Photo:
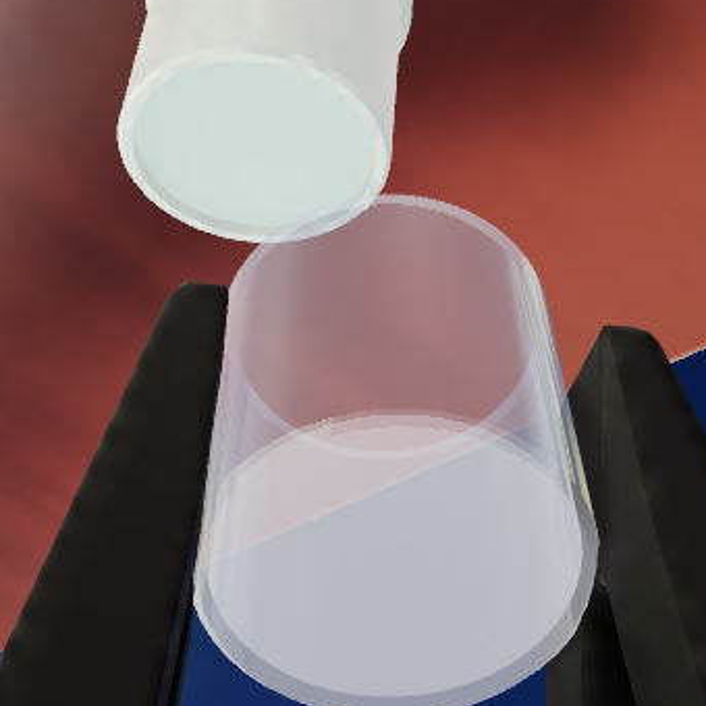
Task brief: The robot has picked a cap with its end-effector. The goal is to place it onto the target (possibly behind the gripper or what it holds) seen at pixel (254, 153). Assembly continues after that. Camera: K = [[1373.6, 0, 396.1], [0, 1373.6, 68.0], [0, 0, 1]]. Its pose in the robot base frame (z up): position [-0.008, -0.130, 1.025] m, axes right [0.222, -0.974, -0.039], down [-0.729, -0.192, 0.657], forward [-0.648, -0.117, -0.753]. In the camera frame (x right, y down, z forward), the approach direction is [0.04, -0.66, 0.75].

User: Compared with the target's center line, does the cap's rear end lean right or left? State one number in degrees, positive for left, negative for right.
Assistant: -2

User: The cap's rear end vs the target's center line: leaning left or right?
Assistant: right

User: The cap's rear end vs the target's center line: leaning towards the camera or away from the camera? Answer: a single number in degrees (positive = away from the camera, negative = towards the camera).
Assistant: -16

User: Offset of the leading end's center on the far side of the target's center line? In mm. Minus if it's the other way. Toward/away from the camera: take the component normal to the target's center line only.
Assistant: 4.3

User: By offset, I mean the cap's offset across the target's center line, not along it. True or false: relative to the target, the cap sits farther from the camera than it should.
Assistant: True

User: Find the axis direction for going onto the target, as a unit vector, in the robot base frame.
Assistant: [0.00, 0.00, -1.00]

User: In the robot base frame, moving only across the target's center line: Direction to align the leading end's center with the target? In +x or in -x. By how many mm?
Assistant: +x, 2.9 mm

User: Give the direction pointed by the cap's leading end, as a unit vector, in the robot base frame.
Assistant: [-0.28, 0.01, -0.96]

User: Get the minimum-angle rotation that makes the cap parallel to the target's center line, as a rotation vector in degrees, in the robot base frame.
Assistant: [0, -16, 0]

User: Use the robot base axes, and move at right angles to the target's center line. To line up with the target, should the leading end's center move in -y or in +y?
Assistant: +y

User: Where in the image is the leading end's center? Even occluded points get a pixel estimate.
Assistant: [385, 333]

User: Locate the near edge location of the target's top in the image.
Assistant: [260, 49]

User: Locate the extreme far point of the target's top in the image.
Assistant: [248, 245]

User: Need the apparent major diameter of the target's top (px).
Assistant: 273 px

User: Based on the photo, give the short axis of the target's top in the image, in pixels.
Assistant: 192 px

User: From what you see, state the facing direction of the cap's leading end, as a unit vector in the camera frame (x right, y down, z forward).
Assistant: [-0.03, -0.43, 0.90]

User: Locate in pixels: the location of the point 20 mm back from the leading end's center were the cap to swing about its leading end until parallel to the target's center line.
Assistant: [371, 577]

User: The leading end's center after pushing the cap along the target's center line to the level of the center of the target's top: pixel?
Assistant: [393, 204]
